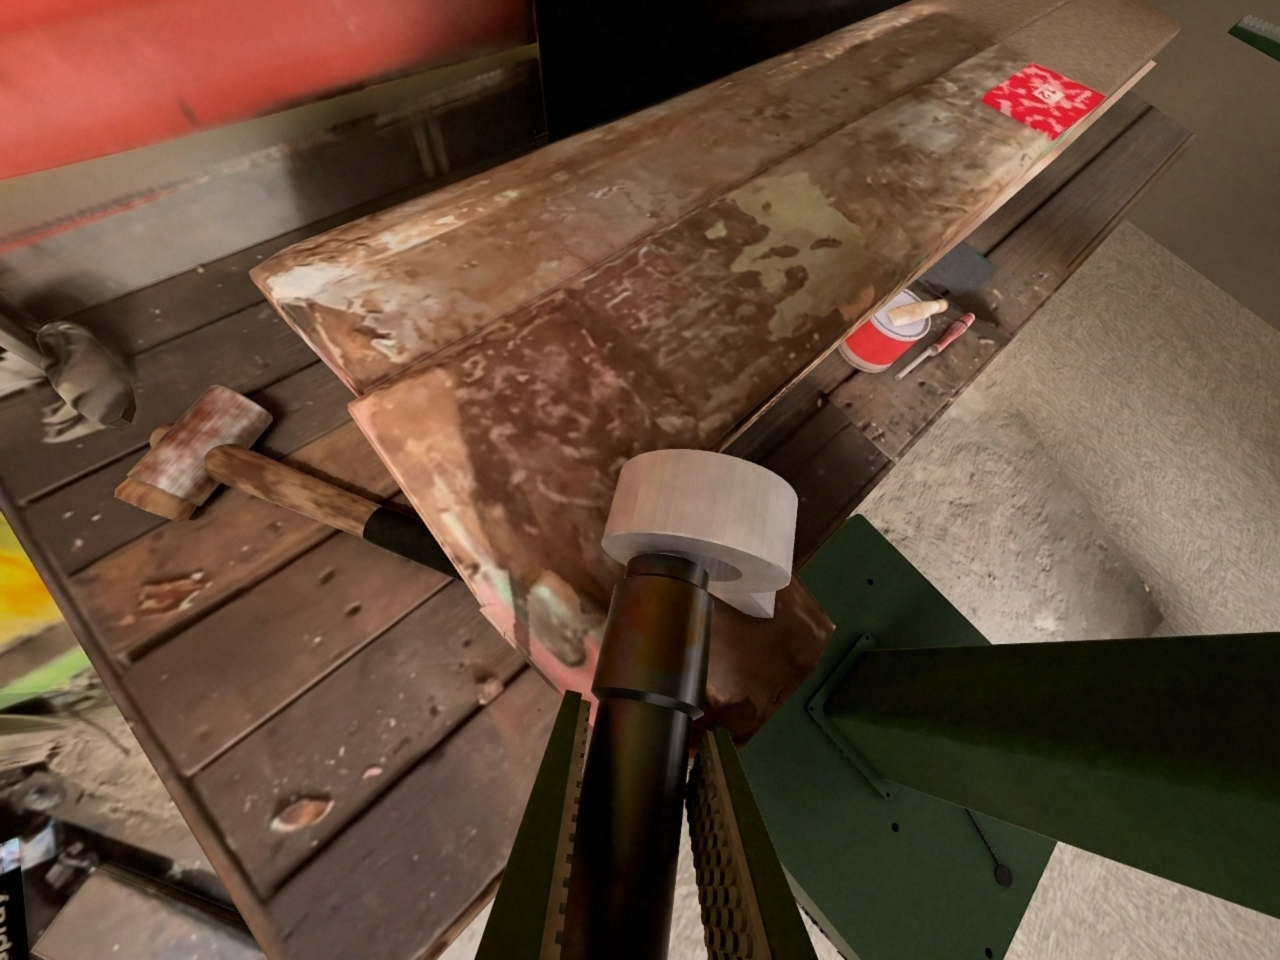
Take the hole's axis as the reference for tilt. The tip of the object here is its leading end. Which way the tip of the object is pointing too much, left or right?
It points too much to the left.
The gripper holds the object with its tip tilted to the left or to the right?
The tip is tilted to the left.
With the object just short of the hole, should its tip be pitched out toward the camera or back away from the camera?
Out toward the camera
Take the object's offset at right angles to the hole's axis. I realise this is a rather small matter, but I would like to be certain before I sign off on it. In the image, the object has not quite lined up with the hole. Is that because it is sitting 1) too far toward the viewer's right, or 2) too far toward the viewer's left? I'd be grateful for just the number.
2
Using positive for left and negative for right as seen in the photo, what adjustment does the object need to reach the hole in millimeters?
-8.1 mm
